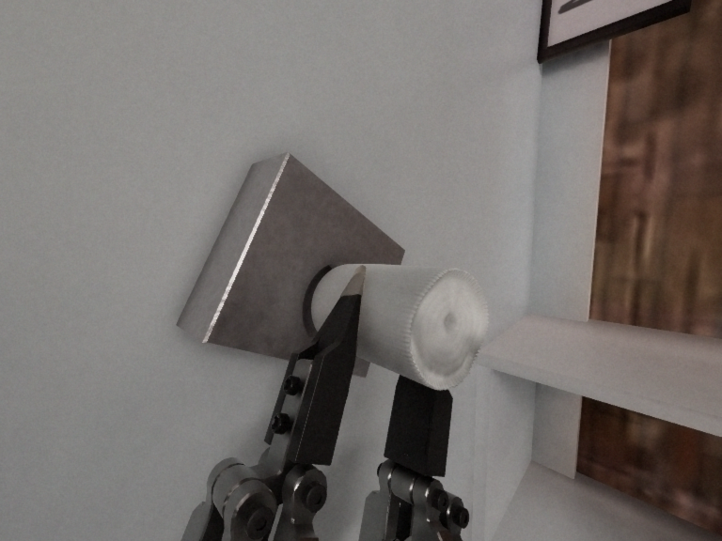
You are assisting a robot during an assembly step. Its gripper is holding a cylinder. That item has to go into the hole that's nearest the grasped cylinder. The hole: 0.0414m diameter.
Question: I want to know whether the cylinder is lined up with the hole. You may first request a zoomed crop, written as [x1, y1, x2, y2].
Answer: [260, 160, 570, 470]
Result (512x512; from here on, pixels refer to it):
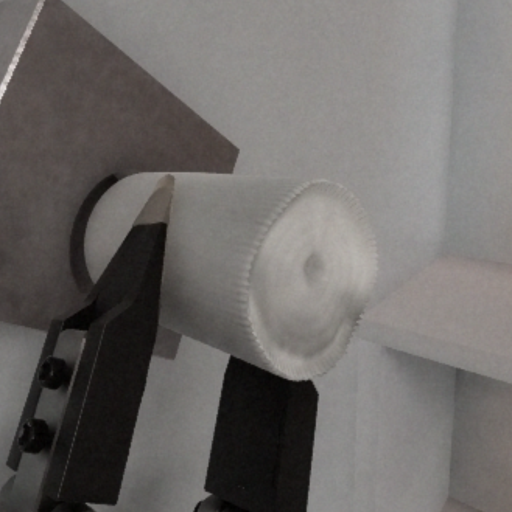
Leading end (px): (141, 239)
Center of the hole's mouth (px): (127, 239)
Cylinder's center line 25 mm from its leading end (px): (194, 250)
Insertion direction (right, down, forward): [-0.73, -0.08, 0.68]
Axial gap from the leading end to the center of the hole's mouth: 5 mm
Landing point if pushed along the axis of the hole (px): (129, 236)

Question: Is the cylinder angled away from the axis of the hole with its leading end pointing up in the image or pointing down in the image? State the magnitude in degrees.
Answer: 0°

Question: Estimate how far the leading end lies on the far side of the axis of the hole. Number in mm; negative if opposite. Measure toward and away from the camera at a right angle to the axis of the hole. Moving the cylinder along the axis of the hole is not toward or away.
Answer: 1

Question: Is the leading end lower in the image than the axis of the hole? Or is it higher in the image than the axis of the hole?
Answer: Higher

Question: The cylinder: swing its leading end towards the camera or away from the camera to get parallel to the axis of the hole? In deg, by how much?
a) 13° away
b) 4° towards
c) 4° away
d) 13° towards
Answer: d

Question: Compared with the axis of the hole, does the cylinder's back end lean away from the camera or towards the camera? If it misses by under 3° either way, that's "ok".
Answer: Towards
